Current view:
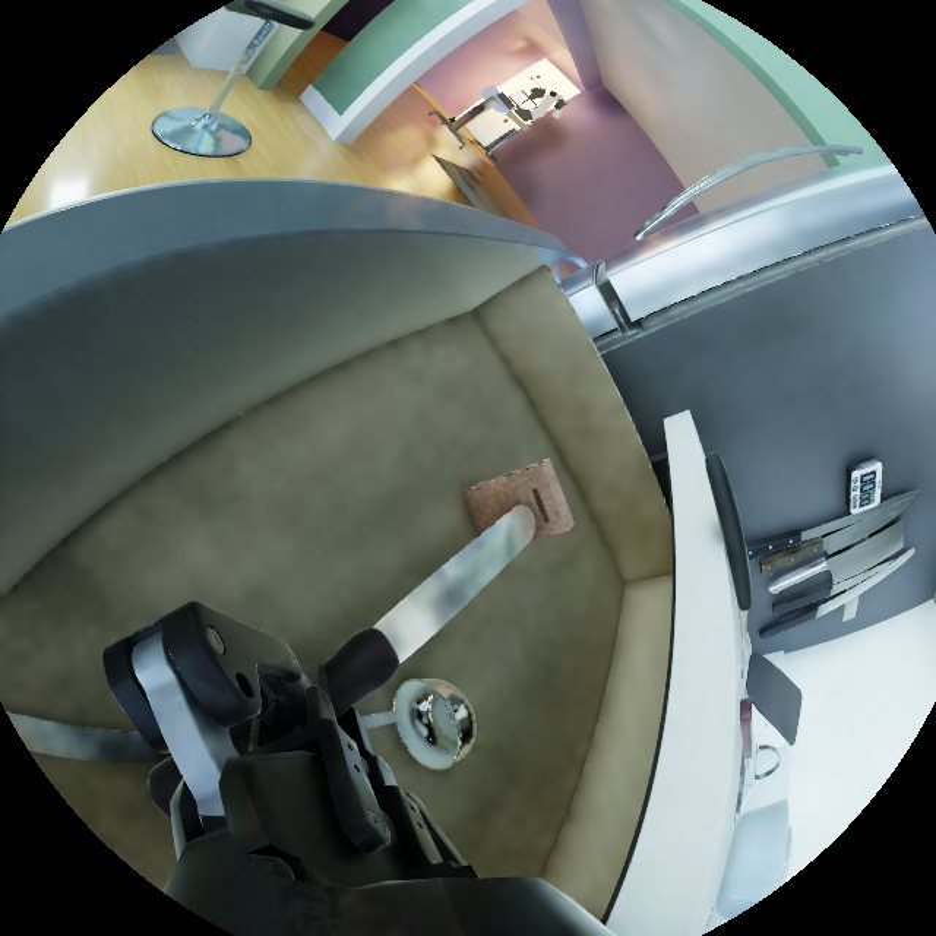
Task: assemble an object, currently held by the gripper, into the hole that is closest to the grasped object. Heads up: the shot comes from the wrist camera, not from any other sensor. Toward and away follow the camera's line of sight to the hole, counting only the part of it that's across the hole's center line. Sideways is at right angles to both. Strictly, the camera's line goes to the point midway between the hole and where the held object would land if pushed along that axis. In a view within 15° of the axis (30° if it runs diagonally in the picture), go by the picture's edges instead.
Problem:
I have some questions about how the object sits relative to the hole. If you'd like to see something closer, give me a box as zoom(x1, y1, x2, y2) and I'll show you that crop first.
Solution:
zoom(450, 450, 600, 600)
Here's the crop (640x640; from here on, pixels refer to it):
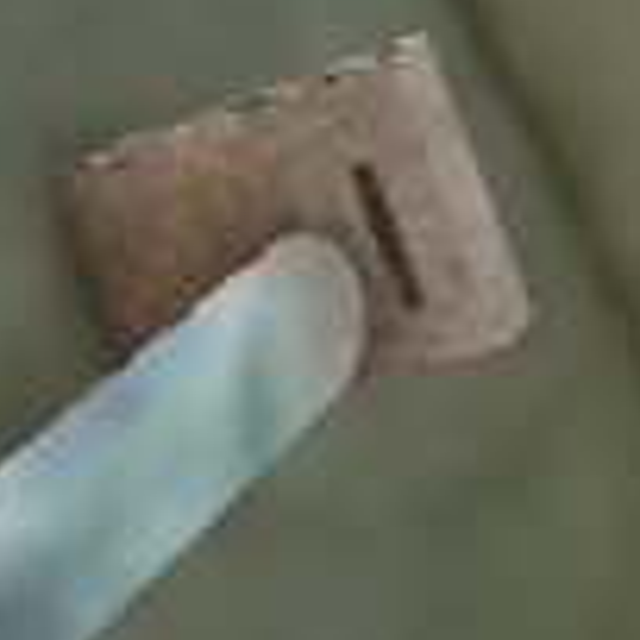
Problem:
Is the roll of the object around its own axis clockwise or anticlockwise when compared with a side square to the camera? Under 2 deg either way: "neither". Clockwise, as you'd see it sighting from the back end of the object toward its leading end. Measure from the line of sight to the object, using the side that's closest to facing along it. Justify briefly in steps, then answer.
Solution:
Across its leading end, its midline runs from (340, 244) to (366, 304)
Square to the camera, that would run from (330, 250) to (376, 299)
So it's rolled about 24° clockwise
=> Clockwise
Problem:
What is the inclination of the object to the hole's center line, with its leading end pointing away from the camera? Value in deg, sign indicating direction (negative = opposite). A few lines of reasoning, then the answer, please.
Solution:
Leading end at (353, 274)
50 mm back along its center line: (203, 413)
If it were straight, that would be at (221, 395)
The difference has a component of 26.1 px further from the camera
At about 5.1 px/mm, that's 26.1 / 5.1 = 5.1 mm
Its back end leans asin(5.1 / 50) = 6° that way, so its leading end points nearer to the camera
=> -6
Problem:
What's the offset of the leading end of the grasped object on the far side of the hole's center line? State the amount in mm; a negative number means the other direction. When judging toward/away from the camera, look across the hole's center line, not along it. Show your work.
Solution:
Leading end at (353, 274), hole at (389, 241)
Gap along the axis ≈ 1.1 mm
Pushed straight in, it lands at (356, 272)
Its miss has a component of 45.4 px further from the camera
Scale that way ≈ 4.87 px/mm
Offset = 45.4 / 4.87 = 9.3 mm
=> 9.3
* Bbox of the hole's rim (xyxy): [350, 163, 429, 316]
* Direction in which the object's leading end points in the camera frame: [0.59, -0.33, 0.74]
